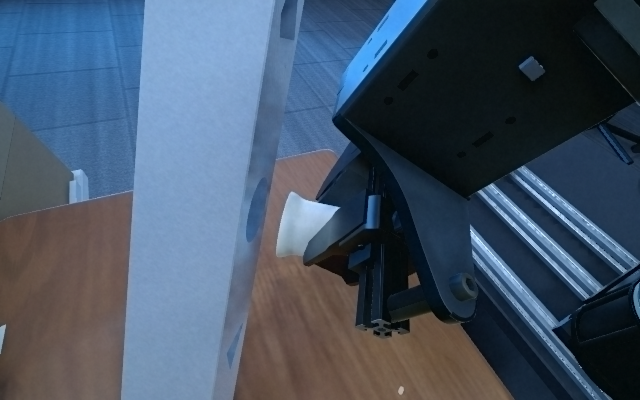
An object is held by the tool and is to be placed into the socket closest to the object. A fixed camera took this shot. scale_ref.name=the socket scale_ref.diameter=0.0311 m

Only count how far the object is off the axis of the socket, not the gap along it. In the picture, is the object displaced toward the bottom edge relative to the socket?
Yes
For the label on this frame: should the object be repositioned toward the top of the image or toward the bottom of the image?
Top
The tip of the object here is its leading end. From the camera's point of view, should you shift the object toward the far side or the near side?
The far side
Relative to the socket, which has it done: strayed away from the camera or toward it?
toward
